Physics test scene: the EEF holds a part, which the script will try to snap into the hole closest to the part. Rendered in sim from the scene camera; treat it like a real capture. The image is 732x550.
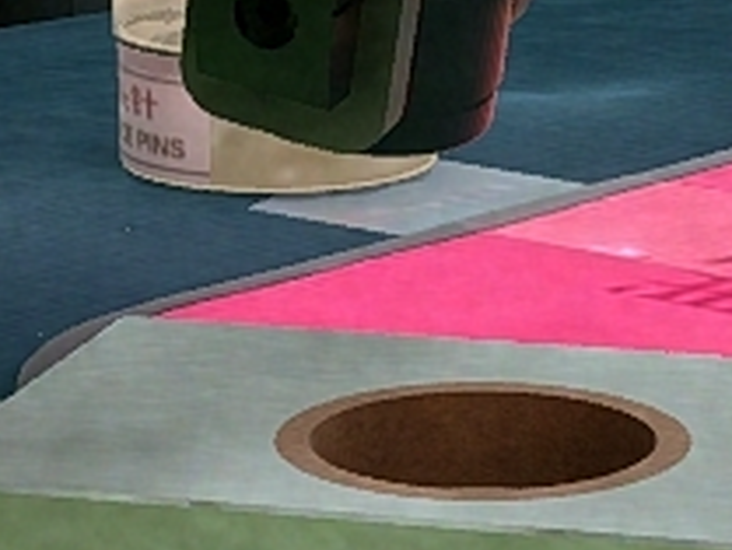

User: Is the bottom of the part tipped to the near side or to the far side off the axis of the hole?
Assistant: far side

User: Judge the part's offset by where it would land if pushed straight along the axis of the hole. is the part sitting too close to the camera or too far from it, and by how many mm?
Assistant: too far from the camera, 19.5 mm

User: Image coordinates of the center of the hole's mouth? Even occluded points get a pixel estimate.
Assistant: (482, 438)

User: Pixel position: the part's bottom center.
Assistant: (351, 104)

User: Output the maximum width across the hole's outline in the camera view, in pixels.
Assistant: 347 px

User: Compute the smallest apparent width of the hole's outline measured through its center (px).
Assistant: 99 px

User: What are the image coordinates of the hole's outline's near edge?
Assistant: (486, 490)

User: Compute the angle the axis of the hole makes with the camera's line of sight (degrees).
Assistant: 74°

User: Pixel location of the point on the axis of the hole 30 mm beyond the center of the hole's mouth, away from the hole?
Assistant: (483, 145)

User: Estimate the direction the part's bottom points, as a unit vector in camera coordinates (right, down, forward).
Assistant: [-0.15, 0.88, 0.45]

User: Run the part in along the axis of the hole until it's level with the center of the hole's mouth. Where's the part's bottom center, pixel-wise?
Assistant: (353, 386)
